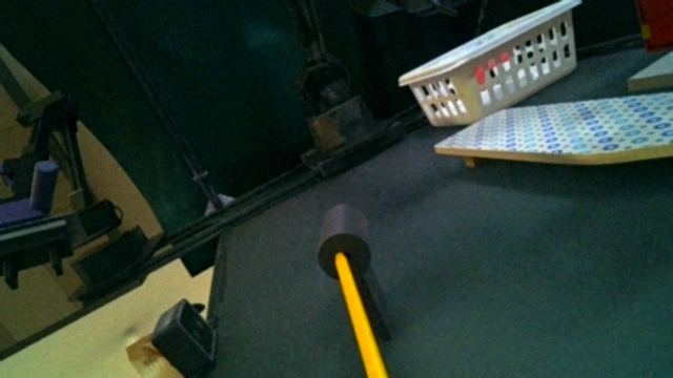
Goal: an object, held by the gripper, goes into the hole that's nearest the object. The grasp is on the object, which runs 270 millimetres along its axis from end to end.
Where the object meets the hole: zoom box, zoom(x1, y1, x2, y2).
zoom(270, 200, 380, 310)
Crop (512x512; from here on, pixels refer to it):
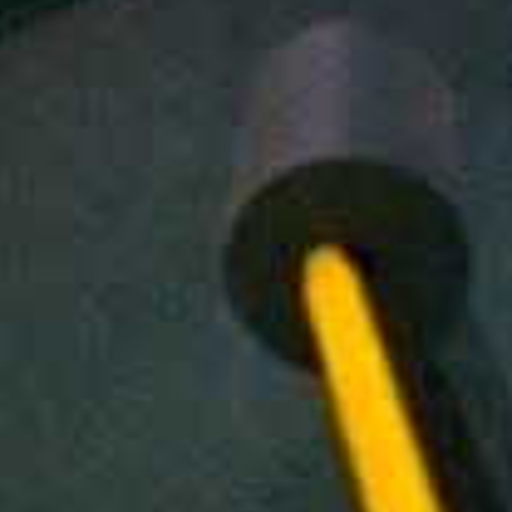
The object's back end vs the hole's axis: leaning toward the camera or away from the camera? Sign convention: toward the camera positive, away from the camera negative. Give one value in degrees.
-1
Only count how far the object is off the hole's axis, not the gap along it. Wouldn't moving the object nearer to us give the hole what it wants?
No
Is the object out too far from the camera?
No
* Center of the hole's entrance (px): [346, 269]
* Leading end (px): [320, 252]
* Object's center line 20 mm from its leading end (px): [346, 332]
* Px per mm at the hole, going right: 7.9
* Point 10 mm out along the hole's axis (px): [345, 308]
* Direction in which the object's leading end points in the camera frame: [-0.14, -0.30, 0.94]
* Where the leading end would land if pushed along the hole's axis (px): [320, 248]
